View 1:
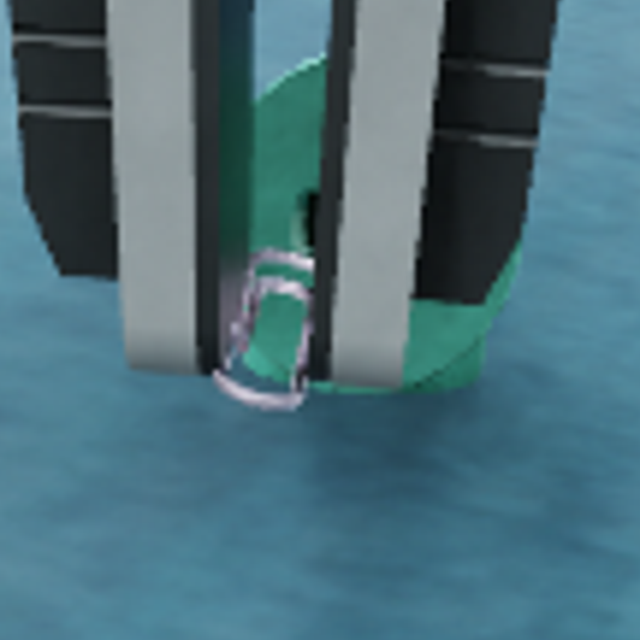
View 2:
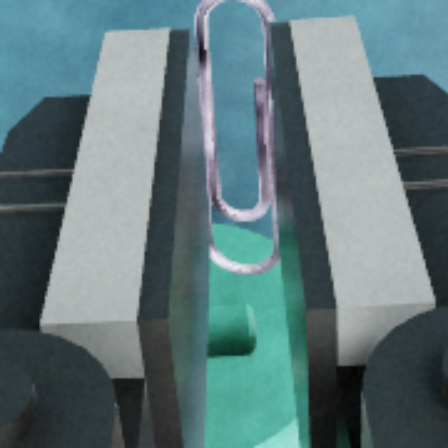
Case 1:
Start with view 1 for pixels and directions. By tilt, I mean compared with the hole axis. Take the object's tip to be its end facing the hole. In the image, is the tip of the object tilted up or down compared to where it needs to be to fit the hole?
up
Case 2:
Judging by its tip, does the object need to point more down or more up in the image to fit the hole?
down
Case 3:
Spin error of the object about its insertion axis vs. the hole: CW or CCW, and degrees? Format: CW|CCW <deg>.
CW 12.8
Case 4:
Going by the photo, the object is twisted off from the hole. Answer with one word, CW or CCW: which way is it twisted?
CW
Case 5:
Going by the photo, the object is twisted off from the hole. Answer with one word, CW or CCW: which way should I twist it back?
CCW
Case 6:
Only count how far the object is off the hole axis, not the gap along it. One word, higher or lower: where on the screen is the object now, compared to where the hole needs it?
lower
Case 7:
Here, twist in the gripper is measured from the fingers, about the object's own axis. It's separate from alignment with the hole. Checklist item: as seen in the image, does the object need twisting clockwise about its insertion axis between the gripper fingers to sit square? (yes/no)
No
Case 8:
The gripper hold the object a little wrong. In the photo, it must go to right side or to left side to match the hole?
Right side
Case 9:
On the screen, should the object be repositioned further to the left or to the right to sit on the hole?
It should be repositioned further to the right.
